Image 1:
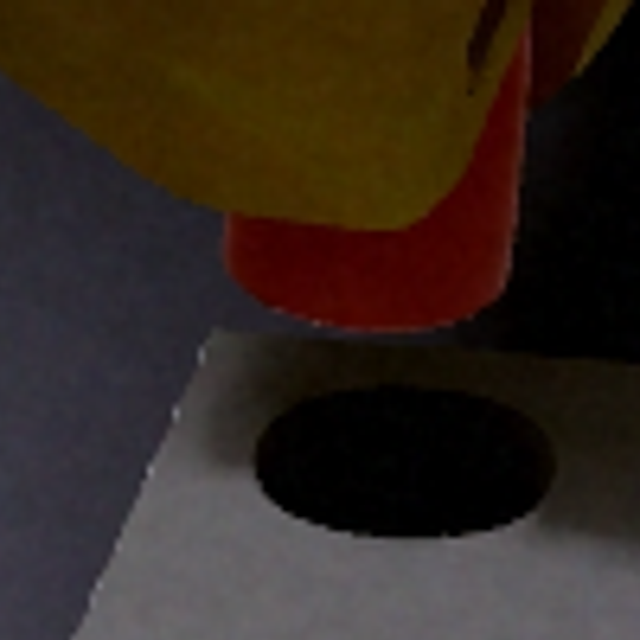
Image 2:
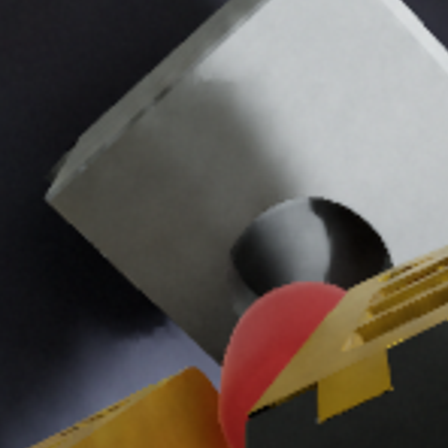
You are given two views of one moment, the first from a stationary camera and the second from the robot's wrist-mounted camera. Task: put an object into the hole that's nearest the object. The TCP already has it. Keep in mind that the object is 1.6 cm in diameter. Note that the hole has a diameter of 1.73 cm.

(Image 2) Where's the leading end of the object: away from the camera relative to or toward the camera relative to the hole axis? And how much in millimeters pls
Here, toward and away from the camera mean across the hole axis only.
away, 4 mm
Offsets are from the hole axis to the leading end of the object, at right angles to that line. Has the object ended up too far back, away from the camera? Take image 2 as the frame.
Yes
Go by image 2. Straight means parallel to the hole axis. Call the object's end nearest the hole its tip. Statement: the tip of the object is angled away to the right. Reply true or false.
true
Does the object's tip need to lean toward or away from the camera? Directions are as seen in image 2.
It needs to lean toward the camera.
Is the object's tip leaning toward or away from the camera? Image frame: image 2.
It's leaning away from the camera.
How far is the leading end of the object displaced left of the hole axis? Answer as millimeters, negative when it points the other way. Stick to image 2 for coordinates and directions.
0
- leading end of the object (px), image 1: (363, 268)
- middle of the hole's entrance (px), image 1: (403, 459)
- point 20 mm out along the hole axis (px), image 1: (424, 120)
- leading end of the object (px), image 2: (310, 357)
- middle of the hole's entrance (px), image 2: (309, 277)
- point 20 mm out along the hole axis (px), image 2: (311, 359)
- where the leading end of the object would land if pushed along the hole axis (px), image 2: (309, 316)
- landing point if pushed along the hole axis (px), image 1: (355, 428)
